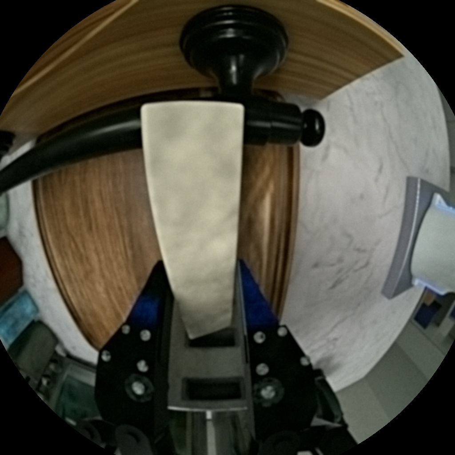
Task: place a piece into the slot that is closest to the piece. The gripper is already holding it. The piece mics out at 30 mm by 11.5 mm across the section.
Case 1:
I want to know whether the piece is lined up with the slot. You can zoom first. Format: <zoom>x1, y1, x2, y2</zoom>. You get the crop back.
<zoom>70, 160, 310, 400</zoom>
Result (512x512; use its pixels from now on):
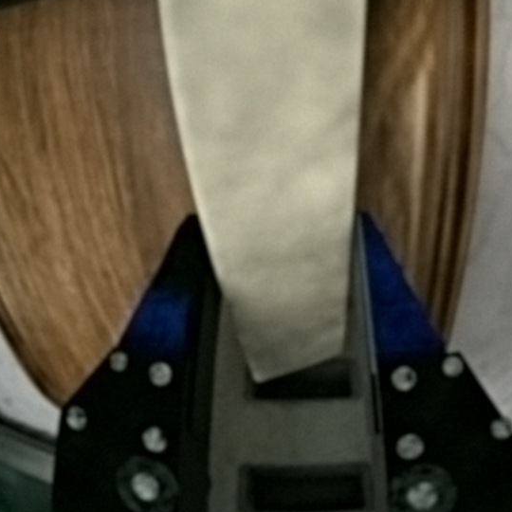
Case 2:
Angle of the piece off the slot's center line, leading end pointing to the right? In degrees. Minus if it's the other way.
0
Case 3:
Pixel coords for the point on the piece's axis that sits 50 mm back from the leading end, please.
[281, 258]
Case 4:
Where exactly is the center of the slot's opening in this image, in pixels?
[301, 380]
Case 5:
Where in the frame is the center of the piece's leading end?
[294, 355]
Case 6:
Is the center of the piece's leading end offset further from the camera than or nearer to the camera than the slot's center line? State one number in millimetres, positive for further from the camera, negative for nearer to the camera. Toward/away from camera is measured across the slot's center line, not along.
6.4
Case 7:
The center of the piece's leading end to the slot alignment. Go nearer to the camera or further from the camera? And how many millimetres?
nearer, 6.4 mm
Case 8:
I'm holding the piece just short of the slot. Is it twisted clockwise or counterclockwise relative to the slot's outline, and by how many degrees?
Counterclockwise, 21 degrees.
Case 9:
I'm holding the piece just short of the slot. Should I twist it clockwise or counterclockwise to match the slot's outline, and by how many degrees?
Clockwise, 21 degrees.
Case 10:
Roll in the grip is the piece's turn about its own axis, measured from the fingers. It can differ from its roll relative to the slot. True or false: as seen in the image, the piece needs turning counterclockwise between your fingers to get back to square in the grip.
False
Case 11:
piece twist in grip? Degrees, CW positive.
-22°
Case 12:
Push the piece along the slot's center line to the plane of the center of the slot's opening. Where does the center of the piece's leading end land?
[296, 365]
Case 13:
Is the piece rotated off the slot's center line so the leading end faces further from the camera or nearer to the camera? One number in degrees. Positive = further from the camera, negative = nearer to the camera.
4
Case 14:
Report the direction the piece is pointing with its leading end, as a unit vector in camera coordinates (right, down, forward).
[-0.02, 0.85, 0.52]
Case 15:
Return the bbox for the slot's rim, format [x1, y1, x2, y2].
[251, 360, 353, 398]
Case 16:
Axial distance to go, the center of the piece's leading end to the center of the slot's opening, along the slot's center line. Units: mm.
7.1 mm
